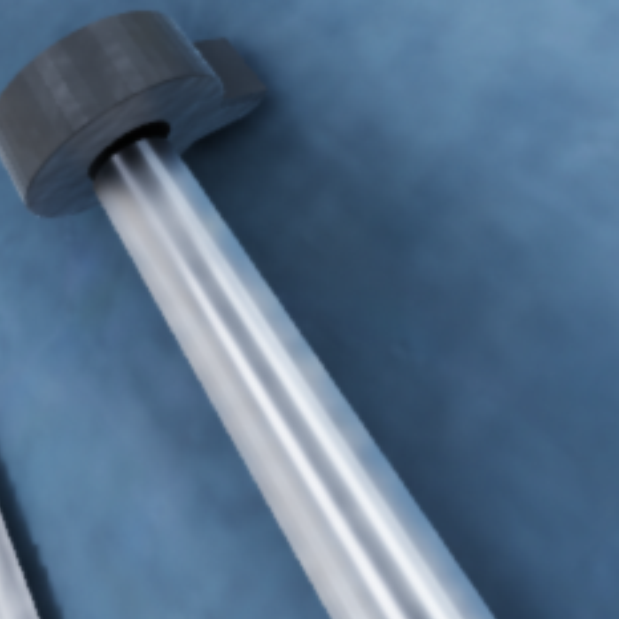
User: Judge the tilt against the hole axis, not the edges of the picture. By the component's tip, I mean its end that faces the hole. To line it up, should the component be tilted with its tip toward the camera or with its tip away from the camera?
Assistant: Tilt it 8° with its tip toward the camera.
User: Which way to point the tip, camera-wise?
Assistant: Toward the camera.
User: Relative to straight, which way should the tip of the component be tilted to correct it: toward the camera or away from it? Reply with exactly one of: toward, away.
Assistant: toward
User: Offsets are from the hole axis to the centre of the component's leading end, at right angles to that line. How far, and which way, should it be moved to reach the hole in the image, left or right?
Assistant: 2 mm right
